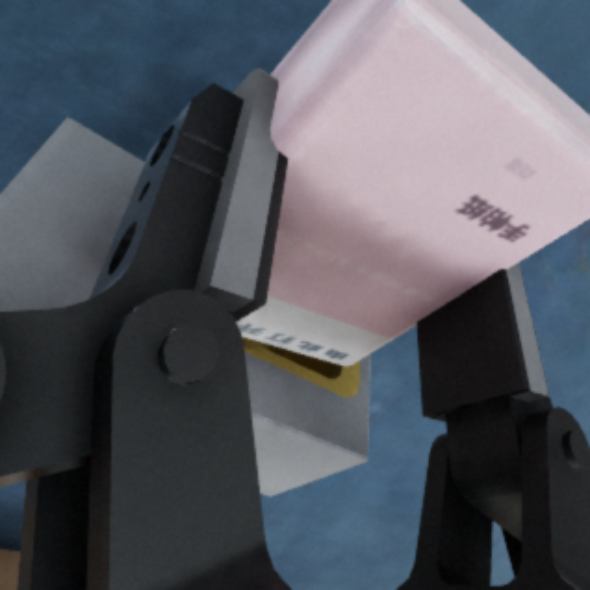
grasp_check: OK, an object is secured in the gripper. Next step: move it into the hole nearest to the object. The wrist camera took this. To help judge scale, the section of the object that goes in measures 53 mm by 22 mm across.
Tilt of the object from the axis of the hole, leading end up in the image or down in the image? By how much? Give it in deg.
Down, 4°

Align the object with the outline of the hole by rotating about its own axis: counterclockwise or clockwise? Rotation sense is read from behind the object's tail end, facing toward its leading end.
Clockwise

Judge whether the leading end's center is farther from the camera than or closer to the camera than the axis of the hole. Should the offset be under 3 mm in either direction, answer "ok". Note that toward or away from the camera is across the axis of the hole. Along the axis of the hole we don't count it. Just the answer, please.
Closer

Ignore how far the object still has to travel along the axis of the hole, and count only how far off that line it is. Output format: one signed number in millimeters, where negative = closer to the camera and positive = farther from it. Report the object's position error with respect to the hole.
-8
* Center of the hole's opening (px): (258, 293)
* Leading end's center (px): (254, 297)
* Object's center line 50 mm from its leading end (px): (411, 162)
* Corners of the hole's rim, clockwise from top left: (173, 199), (347, 298), (340, 384), (131, 286)
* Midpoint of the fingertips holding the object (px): (365, 192)
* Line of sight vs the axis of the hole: 42°
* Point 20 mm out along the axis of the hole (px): (312, 256)
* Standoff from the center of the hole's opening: 6 mm
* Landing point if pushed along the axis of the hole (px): (237, 309)
